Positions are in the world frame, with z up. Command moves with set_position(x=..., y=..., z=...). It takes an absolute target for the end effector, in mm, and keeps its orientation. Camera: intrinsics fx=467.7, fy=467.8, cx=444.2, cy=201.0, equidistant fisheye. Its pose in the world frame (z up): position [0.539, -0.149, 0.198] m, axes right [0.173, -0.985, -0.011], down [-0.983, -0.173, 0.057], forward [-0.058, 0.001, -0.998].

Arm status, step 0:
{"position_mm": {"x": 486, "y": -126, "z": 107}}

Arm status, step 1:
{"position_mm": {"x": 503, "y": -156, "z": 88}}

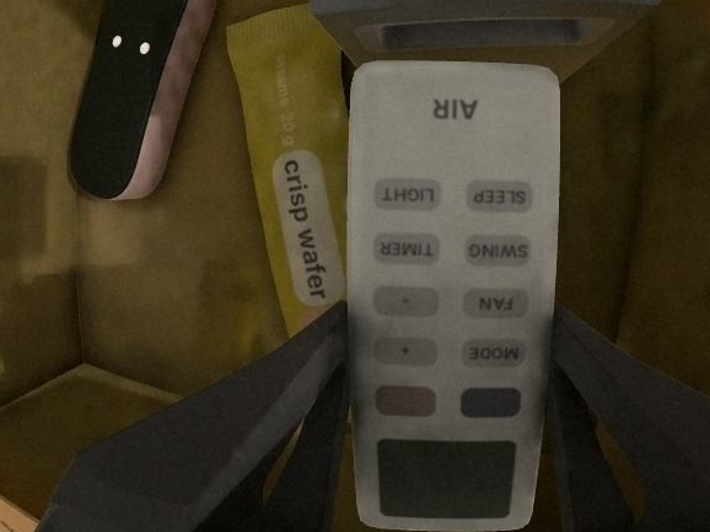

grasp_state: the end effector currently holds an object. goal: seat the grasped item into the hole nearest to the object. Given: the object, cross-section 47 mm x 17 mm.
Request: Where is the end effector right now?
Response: {"x": 503, "y": -156, "z": 88}

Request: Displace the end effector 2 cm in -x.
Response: set_position(x=483, y=-156, z=88)
